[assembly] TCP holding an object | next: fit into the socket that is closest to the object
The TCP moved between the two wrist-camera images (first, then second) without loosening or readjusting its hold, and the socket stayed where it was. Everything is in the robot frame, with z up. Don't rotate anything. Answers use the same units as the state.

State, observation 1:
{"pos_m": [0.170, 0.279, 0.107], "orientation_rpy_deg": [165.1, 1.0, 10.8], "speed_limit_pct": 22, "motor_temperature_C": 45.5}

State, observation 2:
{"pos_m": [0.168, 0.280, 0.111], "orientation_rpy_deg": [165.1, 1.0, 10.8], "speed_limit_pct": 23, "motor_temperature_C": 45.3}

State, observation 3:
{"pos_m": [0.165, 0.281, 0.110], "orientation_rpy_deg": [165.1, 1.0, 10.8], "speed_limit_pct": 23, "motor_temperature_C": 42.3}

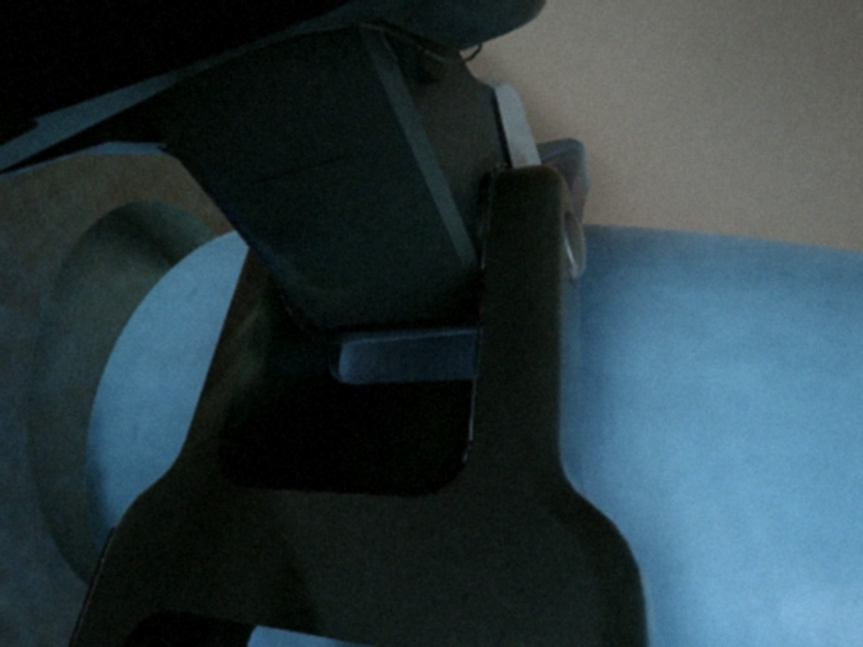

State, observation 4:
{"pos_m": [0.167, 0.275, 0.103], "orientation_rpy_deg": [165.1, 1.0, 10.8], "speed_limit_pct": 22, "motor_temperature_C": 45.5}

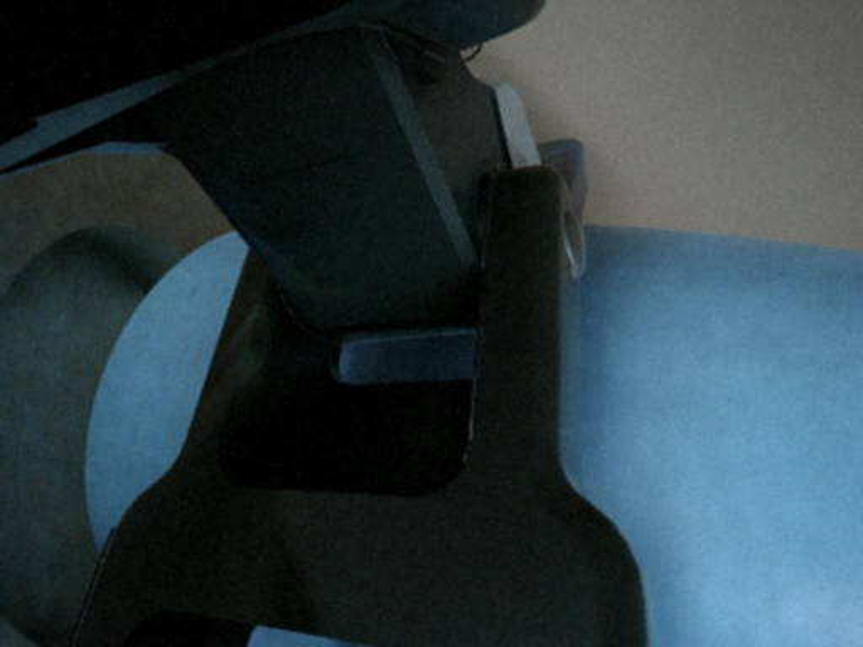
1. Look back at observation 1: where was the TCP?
[0.170, 0.279, 0.107]
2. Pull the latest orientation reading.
[165.1, 1.0, 10.8]
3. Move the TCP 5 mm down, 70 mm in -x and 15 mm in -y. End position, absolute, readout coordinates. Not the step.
[0.097, 0.260, 0.098]
